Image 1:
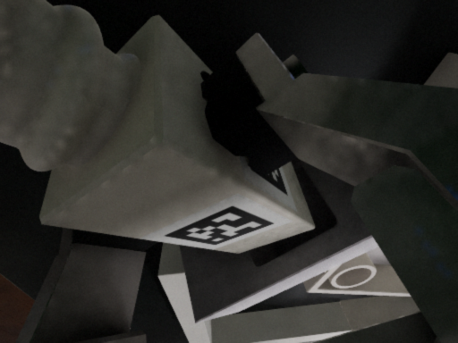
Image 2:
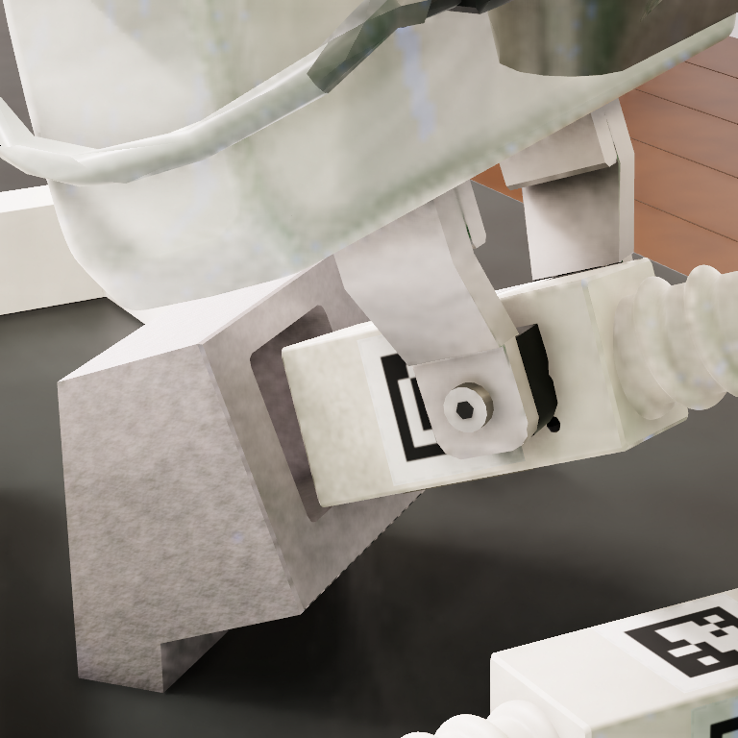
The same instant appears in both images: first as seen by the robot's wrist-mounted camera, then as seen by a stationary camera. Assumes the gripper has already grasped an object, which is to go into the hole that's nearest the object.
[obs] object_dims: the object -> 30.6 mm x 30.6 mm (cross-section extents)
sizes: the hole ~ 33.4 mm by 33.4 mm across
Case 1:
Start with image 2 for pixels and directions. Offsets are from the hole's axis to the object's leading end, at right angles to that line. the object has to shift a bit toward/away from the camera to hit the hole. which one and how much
toward, 2 mm
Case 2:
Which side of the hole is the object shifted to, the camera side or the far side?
The far side, 2 mm.
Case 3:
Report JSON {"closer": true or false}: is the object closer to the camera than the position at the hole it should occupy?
{"closer": false}
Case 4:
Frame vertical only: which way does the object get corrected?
Toward the top
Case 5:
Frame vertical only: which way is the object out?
Toward the bottom
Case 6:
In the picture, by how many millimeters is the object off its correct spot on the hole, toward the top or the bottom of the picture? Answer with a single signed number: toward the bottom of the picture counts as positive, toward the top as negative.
+2 mm
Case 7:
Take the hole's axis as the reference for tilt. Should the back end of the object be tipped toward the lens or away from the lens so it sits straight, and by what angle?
Away from the lens, 3°
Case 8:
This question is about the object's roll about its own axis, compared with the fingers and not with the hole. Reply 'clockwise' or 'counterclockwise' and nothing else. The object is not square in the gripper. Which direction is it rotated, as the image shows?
clockwise
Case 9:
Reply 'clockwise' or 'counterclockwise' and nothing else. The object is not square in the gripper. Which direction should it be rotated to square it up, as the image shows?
counterclockwise
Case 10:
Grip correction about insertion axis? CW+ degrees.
-8°
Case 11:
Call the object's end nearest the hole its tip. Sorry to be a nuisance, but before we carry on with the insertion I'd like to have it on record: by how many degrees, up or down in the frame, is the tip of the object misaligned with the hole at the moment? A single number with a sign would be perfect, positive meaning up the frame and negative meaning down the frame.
+2°
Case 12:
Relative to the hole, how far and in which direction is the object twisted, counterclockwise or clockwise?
It's twisted 10° clockwise.
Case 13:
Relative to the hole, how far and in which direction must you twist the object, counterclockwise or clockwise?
Twist it 10° counterclockwise.
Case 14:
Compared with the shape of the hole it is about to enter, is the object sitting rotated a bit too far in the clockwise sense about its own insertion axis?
Yes
